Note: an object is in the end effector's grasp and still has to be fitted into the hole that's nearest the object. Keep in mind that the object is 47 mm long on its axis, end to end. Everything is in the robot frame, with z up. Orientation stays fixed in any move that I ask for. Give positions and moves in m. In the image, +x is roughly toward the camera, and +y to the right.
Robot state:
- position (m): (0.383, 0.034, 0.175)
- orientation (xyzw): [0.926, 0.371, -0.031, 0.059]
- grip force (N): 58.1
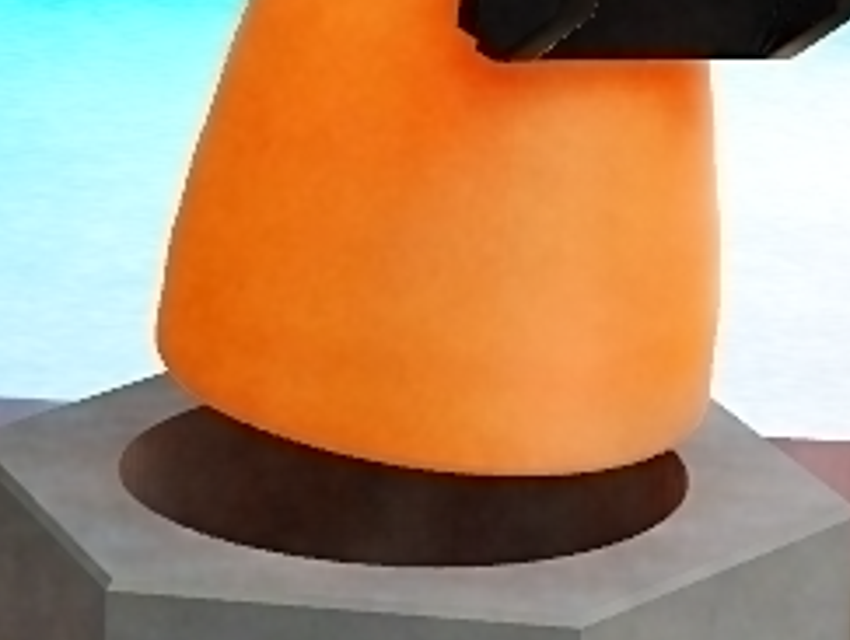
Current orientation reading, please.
[0.926, 0.371, -0.031, 0.059]
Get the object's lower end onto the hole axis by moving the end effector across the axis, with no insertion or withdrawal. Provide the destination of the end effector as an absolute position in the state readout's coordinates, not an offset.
(0.383, 0.033, 0.175)
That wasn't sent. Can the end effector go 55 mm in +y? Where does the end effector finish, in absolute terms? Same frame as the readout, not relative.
(0.383, 0.089, 0.175)
